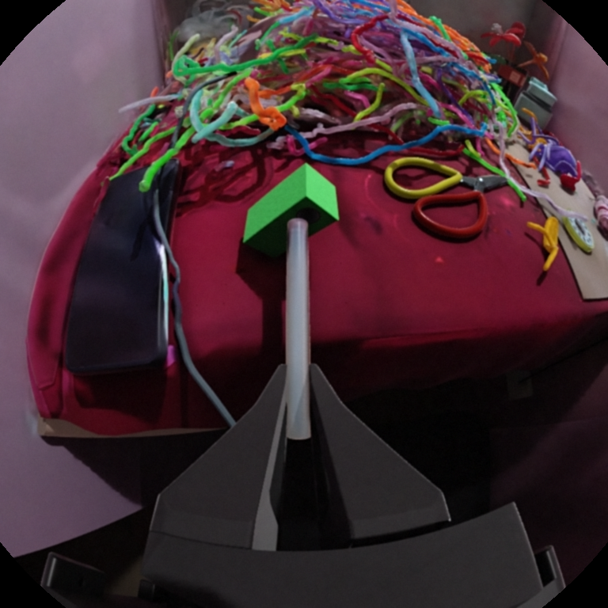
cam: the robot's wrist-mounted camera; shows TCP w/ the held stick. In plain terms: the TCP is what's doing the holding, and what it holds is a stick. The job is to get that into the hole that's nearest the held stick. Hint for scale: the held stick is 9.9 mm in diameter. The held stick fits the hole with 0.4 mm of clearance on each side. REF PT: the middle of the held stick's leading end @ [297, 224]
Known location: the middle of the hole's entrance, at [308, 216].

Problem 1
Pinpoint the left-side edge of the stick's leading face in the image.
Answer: [287, 224]
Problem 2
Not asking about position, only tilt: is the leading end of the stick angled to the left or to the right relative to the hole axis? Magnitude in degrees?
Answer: Left, 0.5°
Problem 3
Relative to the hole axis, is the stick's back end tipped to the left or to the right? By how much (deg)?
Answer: Right, 0.5°
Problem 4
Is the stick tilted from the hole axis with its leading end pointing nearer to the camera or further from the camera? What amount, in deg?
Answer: Nearer, 6.7°
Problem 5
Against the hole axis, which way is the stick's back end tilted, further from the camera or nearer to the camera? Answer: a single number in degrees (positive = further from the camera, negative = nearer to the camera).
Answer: 6.7
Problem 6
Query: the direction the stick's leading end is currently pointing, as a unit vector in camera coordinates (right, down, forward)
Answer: [-0.01, -0.95, 0.30]
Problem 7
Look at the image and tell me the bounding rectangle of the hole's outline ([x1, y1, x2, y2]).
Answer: [297, 208, 318, 223]
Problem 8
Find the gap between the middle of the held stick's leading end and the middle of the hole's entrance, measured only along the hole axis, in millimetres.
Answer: 3.8 mm
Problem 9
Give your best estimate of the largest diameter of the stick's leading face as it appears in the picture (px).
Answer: 20 px
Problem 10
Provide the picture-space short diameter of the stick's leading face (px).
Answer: 11 px
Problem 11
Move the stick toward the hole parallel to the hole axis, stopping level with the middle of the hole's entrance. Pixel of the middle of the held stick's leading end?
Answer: [297, 218]
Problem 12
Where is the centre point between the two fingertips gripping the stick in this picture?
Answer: [298, 374]
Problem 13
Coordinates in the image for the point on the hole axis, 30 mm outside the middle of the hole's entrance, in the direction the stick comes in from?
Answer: [308, 266]
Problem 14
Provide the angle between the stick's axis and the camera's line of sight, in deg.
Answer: 55.5°
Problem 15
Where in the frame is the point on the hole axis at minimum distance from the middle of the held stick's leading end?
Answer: [308, 221]
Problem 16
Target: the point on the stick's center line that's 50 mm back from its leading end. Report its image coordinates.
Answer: [297, 323]
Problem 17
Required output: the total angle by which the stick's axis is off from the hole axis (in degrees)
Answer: 6.7°
